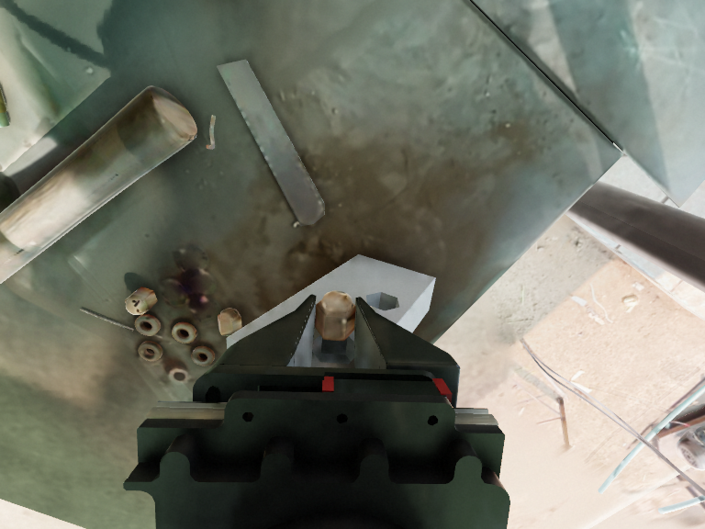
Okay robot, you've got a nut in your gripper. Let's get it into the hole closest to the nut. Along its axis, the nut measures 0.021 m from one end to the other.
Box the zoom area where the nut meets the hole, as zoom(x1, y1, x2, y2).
zoom(260, 270, 380, 390)
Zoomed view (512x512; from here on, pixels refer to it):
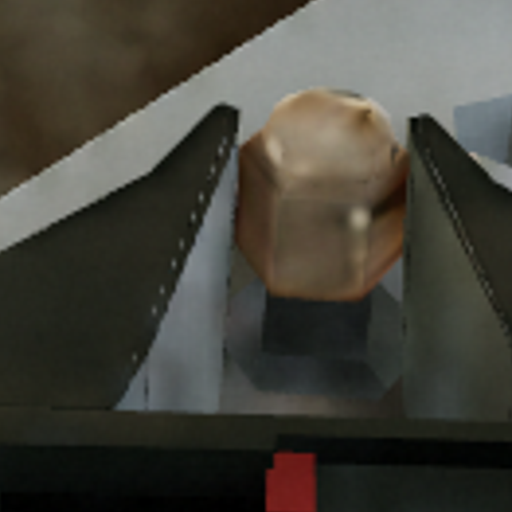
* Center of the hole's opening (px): [319, 330]
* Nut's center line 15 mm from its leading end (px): [328, 148]
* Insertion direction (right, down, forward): [-0.10, 0.91, 0.41]
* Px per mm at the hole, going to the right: 8.9
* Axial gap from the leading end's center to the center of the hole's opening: 0.0065 m
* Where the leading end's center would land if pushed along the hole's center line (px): [313, 301]
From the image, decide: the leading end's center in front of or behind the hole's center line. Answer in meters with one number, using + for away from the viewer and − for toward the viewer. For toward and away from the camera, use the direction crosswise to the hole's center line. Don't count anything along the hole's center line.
+0.0052
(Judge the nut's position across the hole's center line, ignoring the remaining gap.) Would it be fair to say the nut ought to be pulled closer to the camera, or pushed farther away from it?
pulled
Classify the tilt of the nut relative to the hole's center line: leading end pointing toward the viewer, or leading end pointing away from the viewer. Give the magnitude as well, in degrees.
Away, 5°
